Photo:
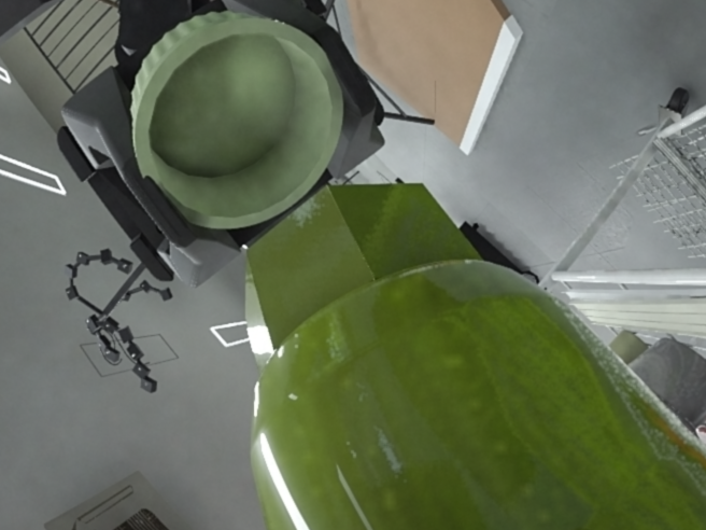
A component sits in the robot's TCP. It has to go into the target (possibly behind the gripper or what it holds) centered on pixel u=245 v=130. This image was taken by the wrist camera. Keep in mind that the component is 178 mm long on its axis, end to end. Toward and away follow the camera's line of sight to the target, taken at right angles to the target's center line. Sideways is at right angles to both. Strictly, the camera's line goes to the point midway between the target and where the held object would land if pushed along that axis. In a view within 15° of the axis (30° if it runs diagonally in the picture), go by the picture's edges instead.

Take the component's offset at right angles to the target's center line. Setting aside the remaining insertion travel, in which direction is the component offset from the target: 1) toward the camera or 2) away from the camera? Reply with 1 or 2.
2
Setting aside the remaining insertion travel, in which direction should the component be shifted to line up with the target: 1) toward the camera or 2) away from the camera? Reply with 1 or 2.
1
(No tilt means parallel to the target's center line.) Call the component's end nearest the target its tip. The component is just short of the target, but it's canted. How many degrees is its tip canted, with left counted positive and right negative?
-13°
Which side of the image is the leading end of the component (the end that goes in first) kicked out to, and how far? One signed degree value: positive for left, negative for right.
-13°
